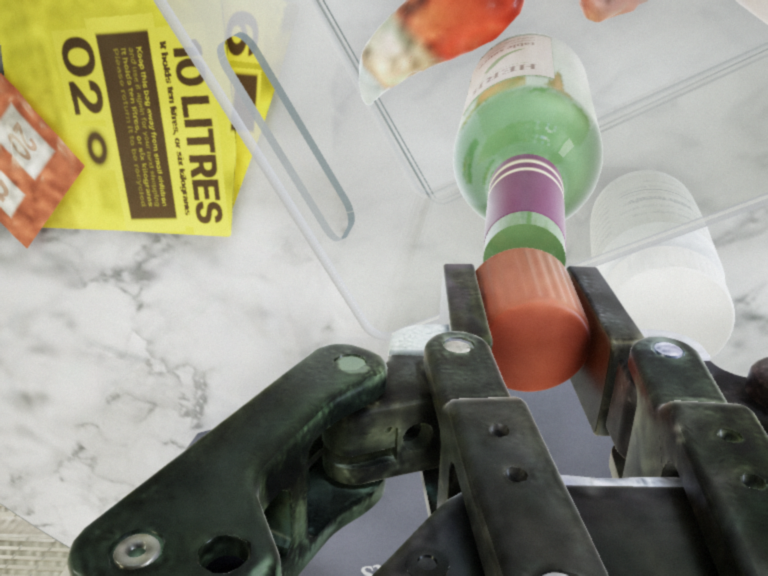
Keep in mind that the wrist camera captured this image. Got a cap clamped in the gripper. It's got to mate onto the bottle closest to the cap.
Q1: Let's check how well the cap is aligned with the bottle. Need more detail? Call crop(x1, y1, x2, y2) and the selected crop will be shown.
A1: crop(380, 110, 640, 370)
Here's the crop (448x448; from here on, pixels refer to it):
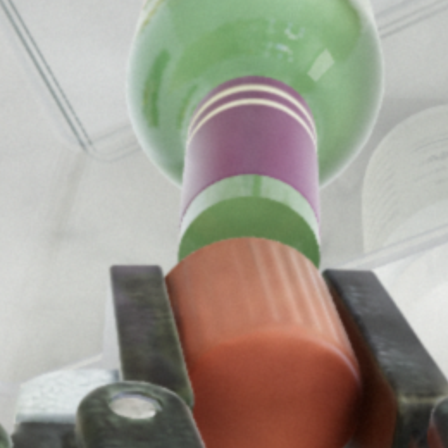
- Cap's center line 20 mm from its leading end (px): x=263, y=404
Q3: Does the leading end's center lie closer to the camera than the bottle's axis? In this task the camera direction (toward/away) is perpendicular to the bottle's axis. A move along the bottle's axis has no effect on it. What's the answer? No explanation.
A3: Yes
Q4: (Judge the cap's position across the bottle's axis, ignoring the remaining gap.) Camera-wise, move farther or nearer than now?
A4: Farther
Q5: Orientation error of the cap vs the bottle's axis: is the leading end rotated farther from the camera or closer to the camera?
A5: Closer
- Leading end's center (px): x=238, y=315
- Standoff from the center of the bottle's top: 19 mm
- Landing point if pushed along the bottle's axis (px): x=241, y=249
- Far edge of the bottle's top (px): x=246, y=321
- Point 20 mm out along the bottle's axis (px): x=246, y=329
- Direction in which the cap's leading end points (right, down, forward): [0.01, -0.52, 0.85]
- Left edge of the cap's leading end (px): x=148, y=320
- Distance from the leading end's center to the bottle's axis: 2 mm
